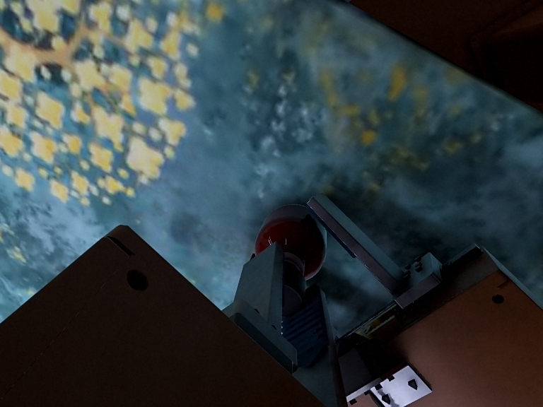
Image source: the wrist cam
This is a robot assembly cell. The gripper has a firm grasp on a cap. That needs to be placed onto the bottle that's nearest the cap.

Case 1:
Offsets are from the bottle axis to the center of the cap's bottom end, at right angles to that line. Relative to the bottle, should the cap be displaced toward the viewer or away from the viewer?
Toward the viewer
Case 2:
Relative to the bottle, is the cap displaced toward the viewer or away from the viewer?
Away from the viewer
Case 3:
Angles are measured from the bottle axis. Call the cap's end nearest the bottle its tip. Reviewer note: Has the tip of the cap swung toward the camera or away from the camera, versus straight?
The tip has swung 6° toward the camera.
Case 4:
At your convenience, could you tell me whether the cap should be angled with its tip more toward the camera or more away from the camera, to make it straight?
Away
